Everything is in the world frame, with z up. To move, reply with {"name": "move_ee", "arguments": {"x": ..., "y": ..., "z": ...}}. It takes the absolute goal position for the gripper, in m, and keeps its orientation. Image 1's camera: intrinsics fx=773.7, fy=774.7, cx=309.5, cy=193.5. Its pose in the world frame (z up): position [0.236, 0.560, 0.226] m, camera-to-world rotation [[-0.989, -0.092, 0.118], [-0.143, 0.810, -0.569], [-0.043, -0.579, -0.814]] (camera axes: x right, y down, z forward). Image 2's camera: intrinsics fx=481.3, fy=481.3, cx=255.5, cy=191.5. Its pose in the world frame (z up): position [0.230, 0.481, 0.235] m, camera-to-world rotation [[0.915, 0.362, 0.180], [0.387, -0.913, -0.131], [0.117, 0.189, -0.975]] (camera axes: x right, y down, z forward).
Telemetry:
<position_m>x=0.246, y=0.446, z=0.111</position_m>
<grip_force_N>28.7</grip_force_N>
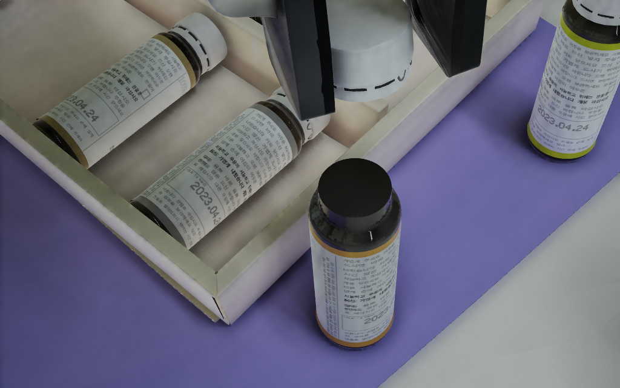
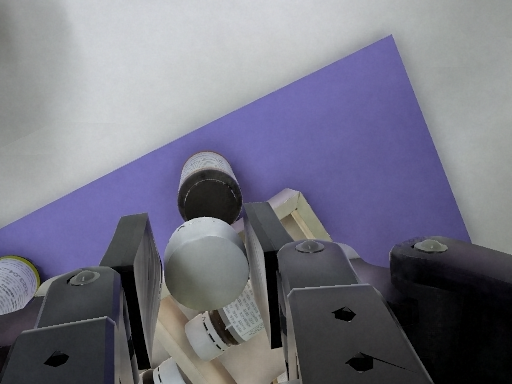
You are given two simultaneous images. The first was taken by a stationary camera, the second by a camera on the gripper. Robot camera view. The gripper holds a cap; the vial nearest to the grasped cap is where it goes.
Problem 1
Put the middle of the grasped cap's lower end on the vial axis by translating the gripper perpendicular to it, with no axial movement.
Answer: {"name": "move_ee", "arguments": {"x": 0.247, "y": 0.451, "z": 0.111}}
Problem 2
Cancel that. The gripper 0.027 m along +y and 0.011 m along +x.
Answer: {"name": "move_ee", "arguments": {"x": 0.257, "y": 0.473, "z": 0.111}}
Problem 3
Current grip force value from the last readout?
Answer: 28.7 N
